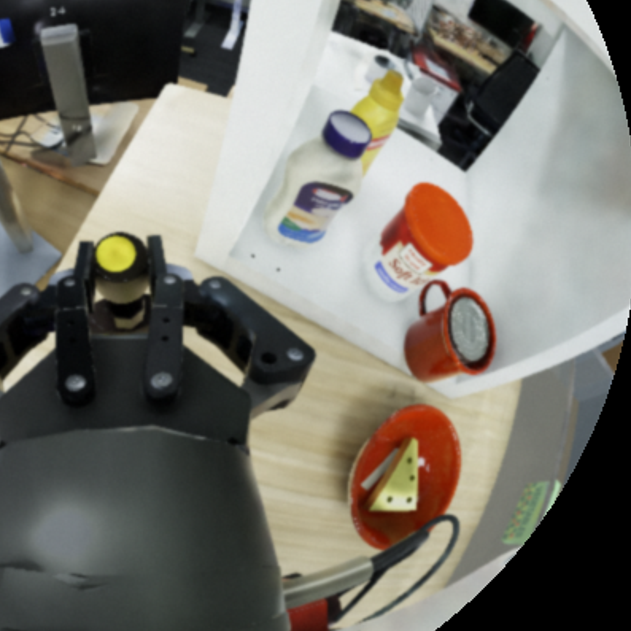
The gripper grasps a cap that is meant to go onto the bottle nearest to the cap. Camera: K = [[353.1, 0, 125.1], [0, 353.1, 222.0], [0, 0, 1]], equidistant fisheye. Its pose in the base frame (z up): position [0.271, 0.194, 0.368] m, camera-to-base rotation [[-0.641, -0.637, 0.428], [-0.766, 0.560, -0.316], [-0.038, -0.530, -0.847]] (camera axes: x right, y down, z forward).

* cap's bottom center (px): [121, 276]
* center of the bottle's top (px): [124, 300]
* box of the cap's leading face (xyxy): [93, 250, 150, 303]
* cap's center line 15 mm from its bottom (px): [120, 265]
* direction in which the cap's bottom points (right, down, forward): [0.03, 0.52, 0.85]

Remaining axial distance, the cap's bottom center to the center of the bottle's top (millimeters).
Unclear at this size: about 21 to 44 mm. A closer look would help.
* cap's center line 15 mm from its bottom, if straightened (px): [120, 265]
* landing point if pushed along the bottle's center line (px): [124, 296]

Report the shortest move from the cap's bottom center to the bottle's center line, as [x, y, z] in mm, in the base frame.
[-2.5, 2.0, 0.0]

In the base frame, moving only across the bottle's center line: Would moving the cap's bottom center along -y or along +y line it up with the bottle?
+y

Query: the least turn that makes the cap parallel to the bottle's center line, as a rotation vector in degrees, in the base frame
[0, 1, 0]

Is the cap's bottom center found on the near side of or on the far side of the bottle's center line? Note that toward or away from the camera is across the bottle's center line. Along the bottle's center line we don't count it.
far side
